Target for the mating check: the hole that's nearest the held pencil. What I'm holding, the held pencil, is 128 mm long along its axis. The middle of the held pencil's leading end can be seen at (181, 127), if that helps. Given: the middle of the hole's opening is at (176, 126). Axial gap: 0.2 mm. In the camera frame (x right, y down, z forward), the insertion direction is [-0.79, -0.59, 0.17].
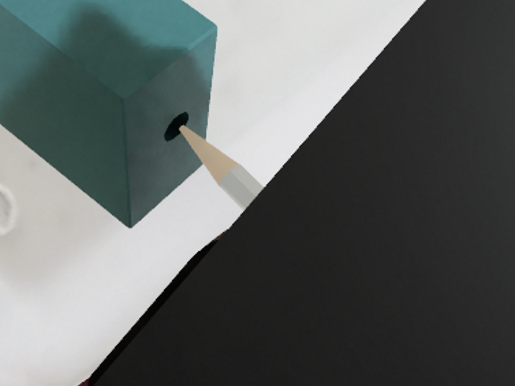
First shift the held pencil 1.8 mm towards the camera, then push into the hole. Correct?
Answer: Not yet. Swing the held pencil's rear end 7 deg up in the image, pivoting on its leading end. Then make that move, and slide it straight in.
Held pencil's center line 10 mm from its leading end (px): (216, 161)
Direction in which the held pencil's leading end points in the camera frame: [-0.71, -0.68, 0.17]
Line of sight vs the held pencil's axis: 68 deg
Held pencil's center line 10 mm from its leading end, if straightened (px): (220, 157)
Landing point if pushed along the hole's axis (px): (180, 126)
